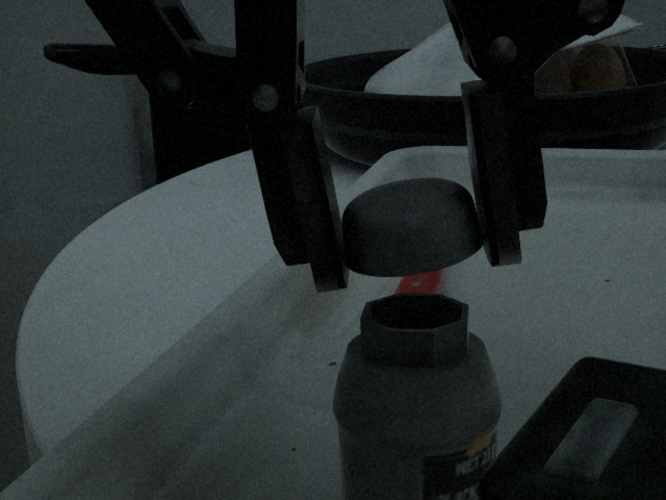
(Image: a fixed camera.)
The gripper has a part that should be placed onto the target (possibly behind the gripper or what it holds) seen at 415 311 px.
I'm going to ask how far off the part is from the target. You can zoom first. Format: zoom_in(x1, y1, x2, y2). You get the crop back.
zoom_in(330, 160, 530, 360)
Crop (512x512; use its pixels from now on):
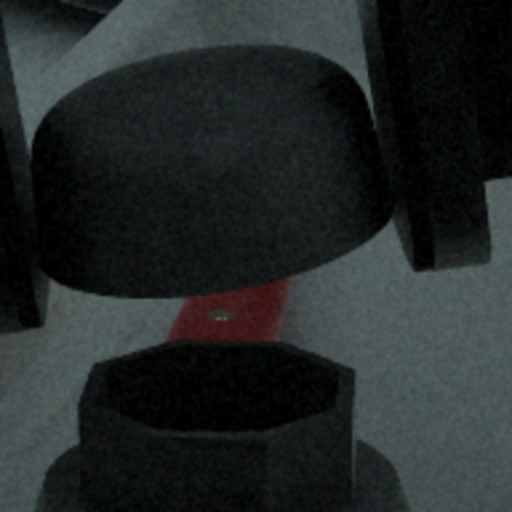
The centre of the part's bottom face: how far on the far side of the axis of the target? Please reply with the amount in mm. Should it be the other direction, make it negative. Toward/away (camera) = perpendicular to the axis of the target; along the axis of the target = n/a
1.7
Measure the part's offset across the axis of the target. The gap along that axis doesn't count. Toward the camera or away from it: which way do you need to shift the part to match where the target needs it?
Toward
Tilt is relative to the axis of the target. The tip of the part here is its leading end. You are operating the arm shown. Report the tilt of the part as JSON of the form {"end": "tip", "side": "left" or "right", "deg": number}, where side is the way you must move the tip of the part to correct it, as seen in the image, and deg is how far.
{"end": "tip", "side": "left", "deg": 8}
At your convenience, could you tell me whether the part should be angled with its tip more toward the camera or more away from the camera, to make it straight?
Toward
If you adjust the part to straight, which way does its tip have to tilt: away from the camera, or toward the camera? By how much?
Toward the camera, 3 degrees
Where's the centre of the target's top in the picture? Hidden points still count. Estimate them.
[218, 386]
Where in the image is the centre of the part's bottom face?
[214, 224]
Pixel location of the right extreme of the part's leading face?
[395, 197]
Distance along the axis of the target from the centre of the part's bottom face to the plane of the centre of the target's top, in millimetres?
14.3 mm
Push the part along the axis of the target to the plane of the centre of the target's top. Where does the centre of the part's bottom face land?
[216, 379]
